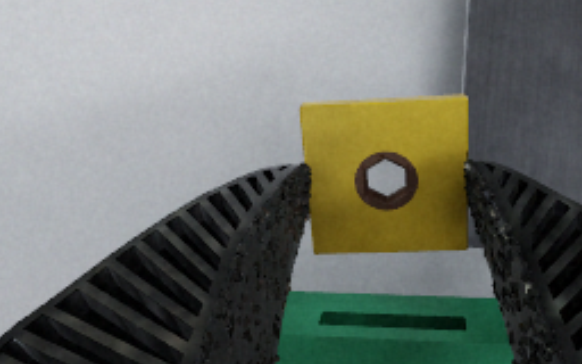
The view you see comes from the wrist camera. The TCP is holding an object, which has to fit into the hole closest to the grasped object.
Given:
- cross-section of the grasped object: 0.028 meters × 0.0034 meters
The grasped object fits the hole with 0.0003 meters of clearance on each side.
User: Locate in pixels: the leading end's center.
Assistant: (389, 248)
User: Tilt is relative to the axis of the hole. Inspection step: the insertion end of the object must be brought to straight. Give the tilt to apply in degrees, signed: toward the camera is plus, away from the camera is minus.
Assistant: -3°
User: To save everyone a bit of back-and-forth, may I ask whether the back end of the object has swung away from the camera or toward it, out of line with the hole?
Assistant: Away
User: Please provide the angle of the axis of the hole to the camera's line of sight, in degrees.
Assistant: 51 degrees
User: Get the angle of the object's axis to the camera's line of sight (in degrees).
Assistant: 61 degrees
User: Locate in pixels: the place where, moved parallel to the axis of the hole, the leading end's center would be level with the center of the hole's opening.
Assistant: (392, 321)
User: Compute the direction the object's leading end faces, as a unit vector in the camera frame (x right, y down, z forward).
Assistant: [0.06, 0.94, 0.33]
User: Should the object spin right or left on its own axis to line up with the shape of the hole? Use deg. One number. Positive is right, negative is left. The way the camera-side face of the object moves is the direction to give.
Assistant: -5
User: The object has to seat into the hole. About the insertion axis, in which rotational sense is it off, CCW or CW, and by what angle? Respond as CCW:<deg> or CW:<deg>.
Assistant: CCW:5
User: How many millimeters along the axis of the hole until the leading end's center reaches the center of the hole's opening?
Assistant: 17 mm
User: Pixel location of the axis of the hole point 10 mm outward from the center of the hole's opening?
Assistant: (389, 278)
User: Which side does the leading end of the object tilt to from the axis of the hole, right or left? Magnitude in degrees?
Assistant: 0 degrees
